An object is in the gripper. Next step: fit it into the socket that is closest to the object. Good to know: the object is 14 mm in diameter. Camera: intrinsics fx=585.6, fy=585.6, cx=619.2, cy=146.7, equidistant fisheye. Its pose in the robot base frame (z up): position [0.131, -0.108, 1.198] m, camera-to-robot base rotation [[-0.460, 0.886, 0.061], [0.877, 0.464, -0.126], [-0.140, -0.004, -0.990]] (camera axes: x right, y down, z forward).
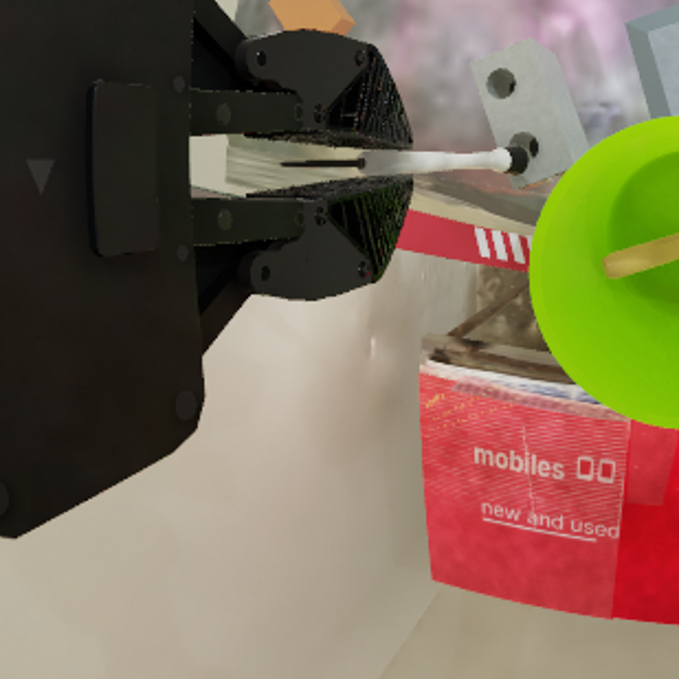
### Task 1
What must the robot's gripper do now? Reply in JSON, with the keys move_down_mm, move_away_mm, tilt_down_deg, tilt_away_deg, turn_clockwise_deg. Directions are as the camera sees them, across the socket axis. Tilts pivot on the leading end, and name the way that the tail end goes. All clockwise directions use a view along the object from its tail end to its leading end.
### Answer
{"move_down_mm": -5.9, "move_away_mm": 2.2, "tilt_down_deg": 1, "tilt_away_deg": -15, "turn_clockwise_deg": 0}
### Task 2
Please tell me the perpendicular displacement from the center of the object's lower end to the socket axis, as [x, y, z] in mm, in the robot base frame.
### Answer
[-4.1, -4.7, 0.0]
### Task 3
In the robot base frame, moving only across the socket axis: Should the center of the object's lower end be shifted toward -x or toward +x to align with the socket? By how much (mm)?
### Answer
4.1 mm -x
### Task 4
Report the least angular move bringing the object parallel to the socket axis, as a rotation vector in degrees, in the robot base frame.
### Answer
[-13, -7, 0]
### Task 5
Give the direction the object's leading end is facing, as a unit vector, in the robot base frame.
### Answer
[-0.12, 0.23, -0.97]
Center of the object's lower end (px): [516, 160]
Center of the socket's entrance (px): [523, 147]
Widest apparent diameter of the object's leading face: 31 px
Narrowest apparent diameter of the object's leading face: 25 px
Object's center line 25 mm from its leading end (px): [485, 160]
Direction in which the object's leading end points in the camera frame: [0.39, 0.01, 0.92]
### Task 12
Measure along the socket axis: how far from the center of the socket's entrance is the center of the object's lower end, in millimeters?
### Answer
Unclear from this far: roughly 2 to 32 mm. A closer look would help.
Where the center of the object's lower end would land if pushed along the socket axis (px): [527, 159]
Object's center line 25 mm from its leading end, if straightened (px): [498, 161]
